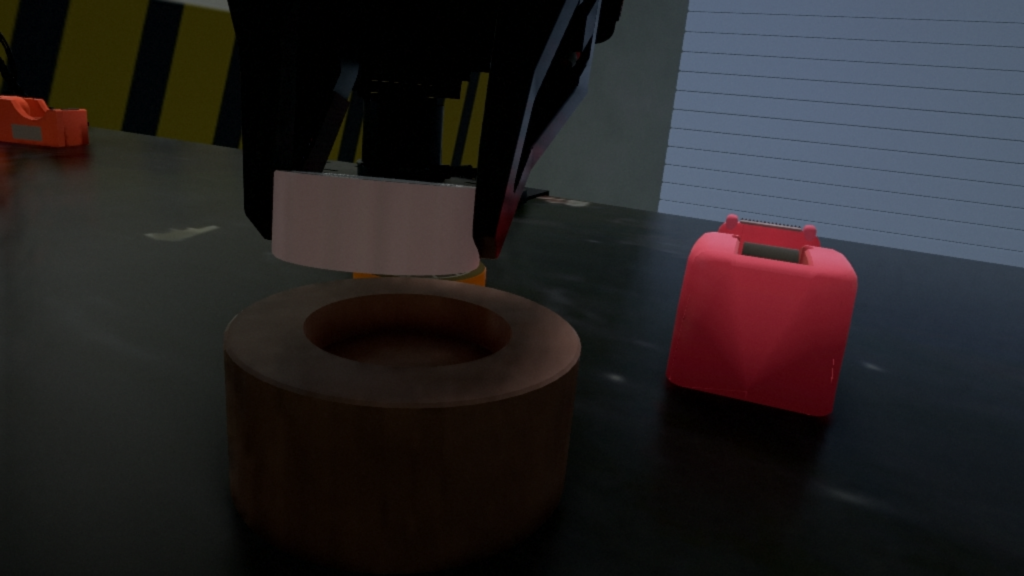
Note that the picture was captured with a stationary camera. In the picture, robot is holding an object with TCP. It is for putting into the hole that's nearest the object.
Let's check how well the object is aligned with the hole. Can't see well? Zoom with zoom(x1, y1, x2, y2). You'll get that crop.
zoom(150, 0, 720, 570)
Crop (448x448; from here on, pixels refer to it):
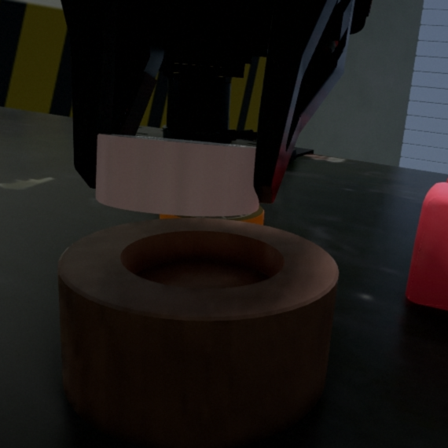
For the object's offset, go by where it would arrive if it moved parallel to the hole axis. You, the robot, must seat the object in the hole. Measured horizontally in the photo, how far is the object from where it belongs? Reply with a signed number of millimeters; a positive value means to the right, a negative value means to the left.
-7.4 mm
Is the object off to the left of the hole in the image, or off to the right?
It's off to the left.
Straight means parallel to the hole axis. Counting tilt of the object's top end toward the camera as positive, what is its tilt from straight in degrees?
-7°
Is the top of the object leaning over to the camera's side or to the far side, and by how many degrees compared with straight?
To the far side, 7 degrees.
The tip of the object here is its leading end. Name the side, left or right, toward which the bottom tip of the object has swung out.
left
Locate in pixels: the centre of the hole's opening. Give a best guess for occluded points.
(204, 255)
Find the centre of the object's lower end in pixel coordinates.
(179, 203)
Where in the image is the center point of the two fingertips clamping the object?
(176, 186)
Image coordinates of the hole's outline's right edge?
(283, 257)
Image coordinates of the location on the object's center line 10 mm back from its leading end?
(181, 167)
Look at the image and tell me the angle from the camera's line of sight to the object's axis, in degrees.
82
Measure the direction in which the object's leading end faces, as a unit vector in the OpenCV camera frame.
[-0.09, 0.98, 0.16]
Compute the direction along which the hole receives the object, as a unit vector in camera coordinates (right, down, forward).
[-0.08, 0.95, 0.29]
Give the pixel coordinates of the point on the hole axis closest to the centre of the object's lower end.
(206, 206)
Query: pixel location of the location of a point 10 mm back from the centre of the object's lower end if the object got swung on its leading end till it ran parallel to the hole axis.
(180, 167)
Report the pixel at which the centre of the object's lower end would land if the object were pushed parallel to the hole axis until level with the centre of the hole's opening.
(178, 252)
